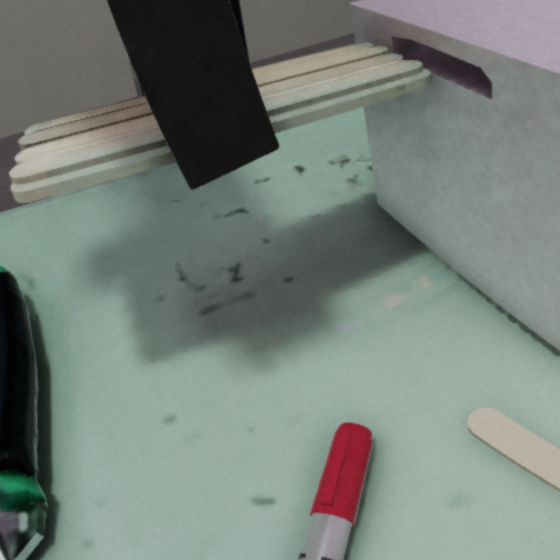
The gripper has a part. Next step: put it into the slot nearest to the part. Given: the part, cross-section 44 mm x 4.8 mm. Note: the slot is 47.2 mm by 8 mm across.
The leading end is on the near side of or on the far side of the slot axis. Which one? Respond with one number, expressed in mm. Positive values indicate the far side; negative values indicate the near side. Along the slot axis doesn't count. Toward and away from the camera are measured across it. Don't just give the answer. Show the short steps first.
Leading end at (397, 58), slot at (436, 62)
Gap along the axis ≈ 1.5 mm
Pushed straight in, it lands at (401, 57)
Its miss has a component of 31.2 px to the far side
Scale that way ≈ 1.69 px/mm
Offset = 31.2 / 1.69 = 18.5 mm
Answer: 18.5
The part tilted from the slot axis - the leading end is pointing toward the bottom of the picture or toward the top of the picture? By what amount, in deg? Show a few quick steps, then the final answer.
Leading end at (397, 58)
50 mm back along its center line: (241, 100)
If it were straight, that would be at (242, 104)
The difference has a component of 3.9 px toward the top of the picture
At about 3.69 px/mm, that's 3.9 / 3.69 = 1.1 mm
Its rear end leans asin(1.1 / 50) = 1° that way, so its leading end points toward the bottom of the picture
Answer: down, 1 degree
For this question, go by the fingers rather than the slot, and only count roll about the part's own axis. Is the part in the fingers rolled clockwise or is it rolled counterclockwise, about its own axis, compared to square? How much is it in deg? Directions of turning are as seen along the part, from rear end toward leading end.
counterclockwise, 3 degrees
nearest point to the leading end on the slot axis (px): (431, 63)
